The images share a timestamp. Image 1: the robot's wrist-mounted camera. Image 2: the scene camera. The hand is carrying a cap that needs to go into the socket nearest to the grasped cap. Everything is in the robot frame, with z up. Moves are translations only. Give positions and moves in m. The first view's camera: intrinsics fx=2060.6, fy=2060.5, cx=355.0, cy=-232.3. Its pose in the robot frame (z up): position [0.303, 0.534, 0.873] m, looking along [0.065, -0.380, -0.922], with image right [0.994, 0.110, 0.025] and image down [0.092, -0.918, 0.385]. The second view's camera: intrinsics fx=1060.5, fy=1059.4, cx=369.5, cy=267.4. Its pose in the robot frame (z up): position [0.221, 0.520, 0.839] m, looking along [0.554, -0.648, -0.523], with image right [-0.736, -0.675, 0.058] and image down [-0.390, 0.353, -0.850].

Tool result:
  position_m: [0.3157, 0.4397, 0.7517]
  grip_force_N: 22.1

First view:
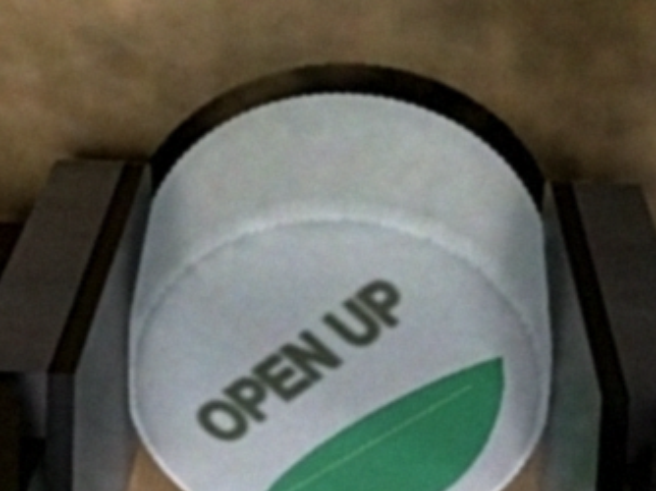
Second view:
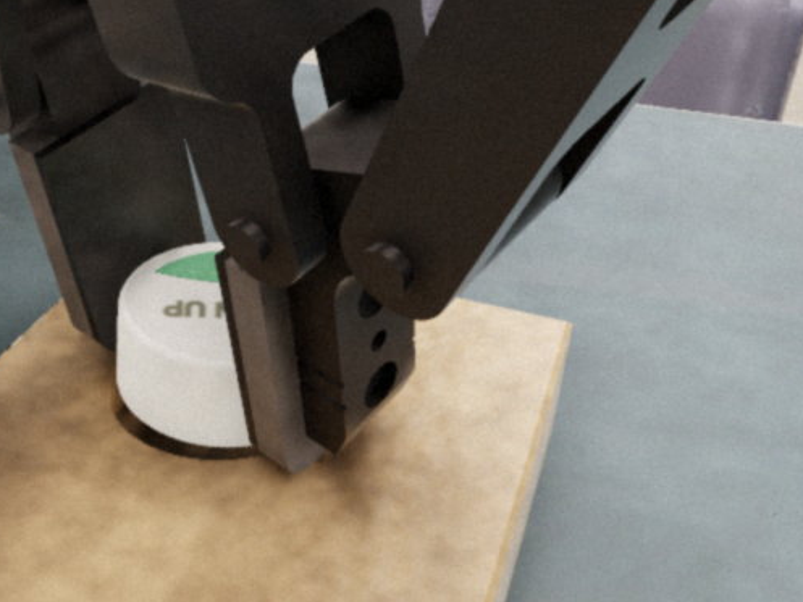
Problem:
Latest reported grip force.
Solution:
22.1 N
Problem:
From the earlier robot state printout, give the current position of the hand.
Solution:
[0.3157, 0.4397, 0.7517]
